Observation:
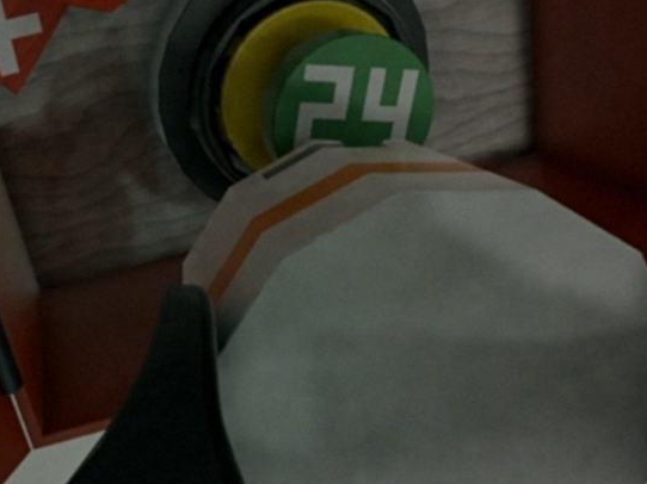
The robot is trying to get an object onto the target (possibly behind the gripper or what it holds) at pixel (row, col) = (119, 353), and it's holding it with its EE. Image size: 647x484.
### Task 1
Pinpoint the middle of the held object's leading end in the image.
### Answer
[343, 301]

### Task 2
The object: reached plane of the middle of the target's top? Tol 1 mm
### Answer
No

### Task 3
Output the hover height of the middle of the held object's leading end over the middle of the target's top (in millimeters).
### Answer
19.7 mm

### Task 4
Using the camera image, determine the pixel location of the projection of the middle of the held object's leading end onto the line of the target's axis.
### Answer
[394, 141]

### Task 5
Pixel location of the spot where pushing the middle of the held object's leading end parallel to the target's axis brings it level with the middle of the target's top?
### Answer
[311, 264]

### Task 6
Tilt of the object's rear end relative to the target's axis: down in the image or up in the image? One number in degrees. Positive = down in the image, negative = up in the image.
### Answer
-5.4

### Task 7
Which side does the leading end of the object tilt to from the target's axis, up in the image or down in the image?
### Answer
Down

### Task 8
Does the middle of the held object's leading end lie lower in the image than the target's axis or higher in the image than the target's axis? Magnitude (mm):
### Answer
Lower, 31.2 mm

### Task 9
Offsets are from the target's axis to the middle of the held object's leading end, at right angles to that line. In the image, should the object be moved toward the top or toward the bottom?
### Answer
Top

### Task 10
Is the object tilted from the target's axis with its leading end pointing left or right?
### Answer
Right

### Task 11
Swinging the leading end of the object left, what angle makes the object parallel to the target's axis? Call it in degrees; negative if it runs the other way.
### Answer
5.3
